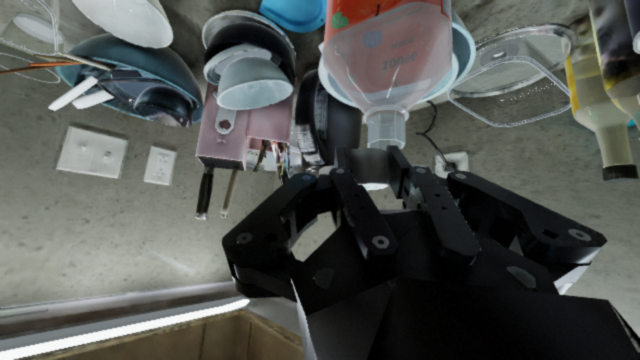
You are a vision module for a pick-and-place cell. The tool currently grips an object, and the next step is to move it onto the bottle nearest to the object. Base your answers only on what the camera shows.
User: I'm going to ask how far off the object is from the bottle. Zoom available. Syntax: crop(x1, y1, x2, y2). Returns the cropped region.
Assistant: crop(280, 110, 420, 250)
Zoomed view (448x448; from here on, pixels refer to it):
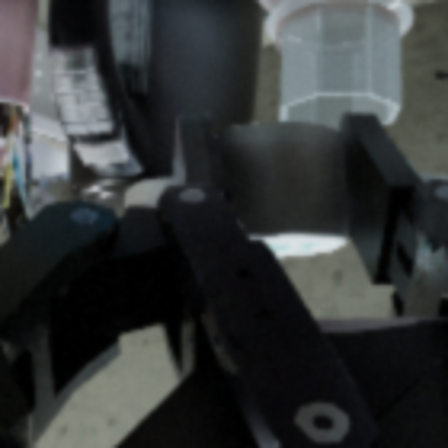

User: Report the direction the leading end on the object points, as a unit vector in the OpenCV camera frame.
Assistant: [0.00, -0.98, 0.20]

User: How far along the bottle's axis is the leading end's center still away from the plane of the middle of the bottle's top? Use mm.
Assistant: 7.0 mm

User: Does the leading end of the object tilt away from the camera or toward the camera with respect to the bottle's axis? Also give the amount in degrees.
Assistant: Toward, 1.2 deg

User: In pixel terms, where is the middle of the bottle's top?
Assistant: [337, 114]

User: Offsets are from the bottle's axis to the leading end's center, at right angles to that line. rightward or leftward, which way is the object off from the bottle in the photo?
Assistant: leftward

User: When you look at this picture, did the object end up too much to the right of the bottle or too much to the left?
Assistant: left

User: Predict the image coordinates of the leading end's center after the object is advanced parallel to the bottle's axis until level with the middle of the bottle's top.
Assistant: [270, 114]

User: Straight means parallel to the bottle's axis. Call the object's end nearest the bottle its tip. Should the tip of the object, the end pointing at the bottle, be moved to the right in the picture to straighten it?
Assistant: Yes

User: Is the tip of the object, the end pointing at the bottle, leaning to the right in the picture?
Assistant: No

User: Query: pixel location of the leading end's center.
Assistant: [269, 143]
